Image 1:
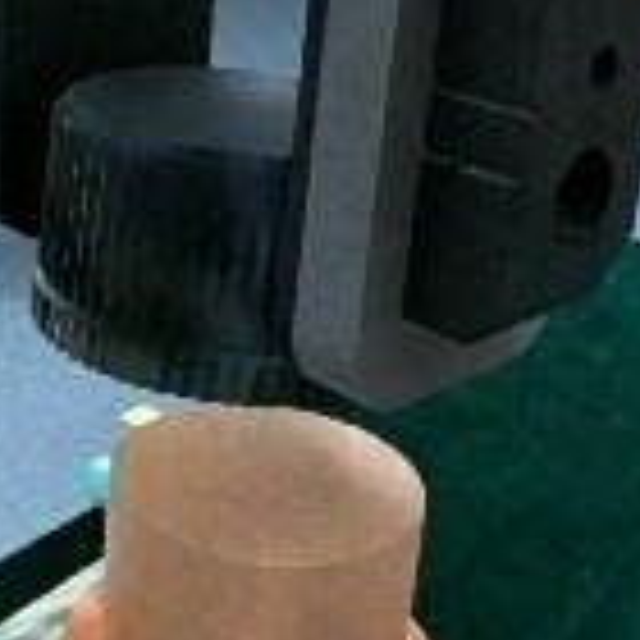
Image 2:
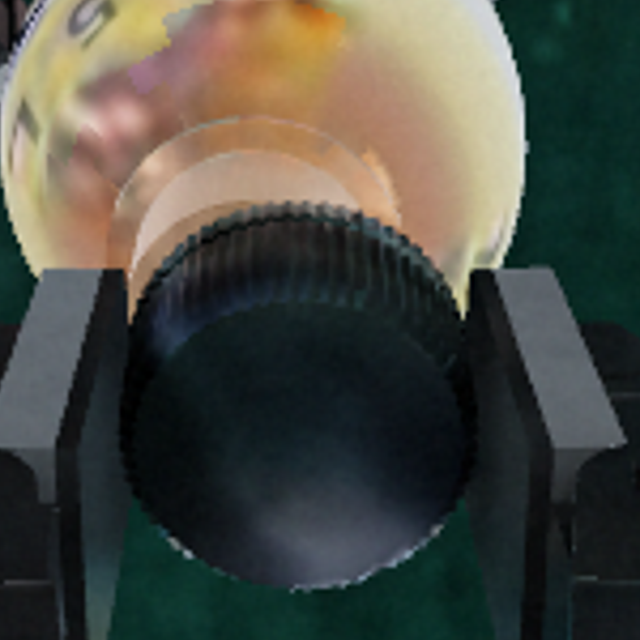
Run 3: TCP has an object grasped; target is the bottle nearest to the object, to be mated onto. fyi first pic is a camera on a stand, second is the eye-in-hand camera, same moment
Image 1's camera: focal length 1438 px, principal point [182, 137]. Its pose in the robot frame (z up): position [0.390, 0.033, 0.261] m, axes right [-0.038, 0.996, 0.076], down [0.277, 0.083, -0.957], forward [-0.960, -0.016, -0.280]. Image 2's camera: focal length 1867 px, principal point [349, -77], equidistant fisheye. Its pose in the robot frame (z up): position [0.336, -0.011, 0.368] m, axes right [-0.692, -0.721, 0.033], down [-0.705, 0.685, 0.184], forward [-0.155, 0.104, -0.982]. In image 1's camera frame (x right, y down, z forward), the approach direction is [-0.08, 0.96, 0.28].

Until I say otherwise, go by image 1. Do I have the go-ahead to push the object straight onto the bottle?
Not yet. Shift the object 4.2 mm right and 1.2 mm towards the camera. Then guide it straight on.
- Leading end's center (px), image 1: [226, 321]
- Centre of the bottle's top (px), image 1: [266, 476]
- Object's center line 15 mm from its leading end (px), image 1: [248, 133]
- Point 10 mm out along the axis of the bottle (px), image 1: [278, 358]
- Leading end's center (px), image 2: [297, 357]
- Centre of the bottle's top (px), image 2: [254, 323]
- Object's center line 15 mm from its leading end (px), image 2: [298, 438]
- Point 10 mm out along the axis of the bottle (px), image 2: [252, 367]
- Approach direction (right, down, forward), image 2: [-0.03, -0.18, 0.98]
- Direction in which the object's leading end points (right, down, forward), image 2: [-0.04, -0.22, 0.97]
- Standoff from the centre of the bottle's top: 12.0 mm
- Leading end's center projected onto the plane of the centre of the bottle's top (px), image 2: [296, 305]
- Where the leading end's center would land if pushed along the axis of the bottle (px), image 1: [213, 462]
